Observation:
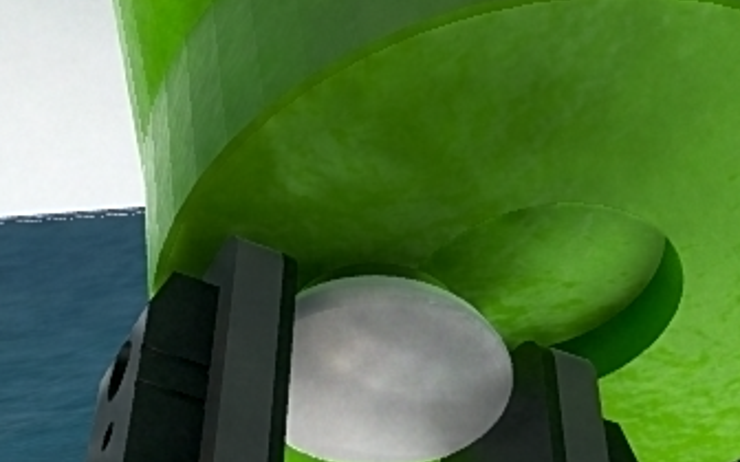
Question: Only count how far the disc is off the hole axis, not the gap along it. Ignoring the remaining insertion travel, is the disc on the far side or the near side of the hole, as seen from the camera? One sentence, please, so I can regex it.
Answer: It is on the near side.

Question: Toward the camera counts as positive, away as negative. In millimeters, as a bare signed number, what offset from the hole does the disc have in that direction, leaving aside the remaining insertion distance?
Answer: 5

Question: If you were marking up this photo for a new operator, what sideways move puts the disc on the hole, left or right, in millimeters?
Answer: Right, 18 mm

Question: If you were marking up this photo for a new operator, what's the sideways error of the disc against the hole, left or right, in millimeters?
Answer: Left, 18 mm

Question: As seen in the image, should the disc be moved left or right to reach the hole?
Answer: Right

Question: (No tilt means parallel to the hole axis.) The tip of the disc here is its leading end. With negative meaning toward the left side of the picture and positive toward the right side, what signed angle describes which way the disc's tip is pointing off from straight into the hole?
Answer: +8°
